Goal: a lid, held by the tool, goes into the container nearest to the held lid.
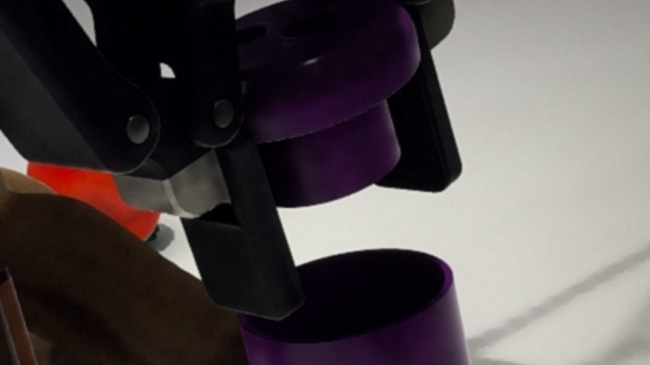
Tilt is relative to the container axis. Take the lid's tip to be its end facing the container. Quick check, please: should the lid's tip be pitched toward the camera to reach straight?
Yes

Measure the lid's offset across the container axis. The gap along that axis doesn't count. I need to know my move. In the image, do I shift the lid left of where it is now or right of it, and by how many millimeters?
Left of it, 2 mm

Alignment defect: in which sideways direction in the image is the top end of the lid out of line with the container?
Left

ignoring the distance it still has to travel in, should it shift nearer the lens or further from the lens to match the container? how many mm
nearer the lens, 2 mm
